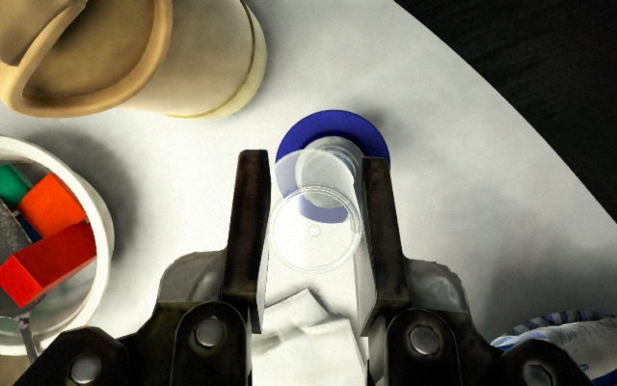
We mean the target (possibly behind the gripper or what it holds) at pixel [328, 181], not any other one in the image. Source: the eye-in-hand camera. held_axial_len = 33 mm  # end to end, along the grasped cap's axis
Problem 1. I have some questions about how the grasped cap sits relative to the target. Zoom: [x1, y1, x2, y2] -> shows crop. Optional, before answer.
[220, 110, 400, 290]
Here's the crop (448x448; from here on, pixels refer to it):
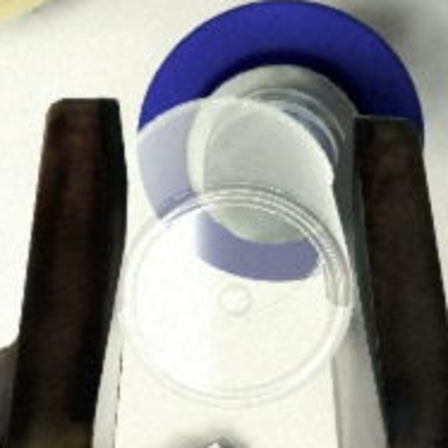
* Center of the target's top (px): (271, 178)
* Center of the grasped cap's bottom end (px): (223, 211)
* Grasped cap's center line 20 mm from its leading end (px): (229, 259)
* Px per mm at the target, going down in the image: 7.8
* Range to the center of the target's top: 13.2 cm
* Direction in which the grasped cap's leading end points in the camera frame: [-0.03, -0.23, 0.97]
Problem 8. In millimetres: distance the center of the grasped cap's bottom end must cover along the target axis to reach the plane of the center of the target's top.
Unclear when looking along the axis: about 0 to 15 mm. A look from the side would help.
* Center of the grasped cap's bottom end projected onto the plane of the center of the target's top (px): (228, 200)
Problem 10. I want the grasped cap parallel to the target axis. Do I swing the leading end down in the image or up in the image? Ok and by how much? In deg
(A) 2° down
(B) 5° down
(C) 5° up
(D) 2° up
B
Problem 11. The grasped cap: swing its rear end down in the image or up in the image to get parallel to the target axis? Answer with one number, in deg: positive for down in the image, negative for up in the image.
-5
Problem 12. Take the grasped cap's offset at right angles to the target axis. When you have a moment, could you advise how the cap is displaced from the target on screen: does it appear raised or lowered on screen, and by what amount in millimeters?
Lowered, 2.9 mm
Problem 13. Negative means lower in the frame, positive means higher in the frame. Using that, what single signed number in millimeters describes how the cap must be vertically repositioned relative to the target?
+2.9 mm
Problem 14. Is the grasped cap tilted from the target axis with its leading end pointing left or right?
Left
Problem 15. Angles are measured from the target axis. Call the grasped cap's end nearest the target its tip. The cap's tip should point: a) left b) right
b
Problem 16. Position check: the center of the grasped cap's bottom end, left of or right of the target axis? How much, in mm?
5.4 mm left
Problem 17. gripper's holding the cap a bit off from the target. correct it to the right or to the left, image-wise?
to the right
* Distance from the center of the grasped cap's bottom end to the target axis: 6.1 mm
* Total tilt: 8°
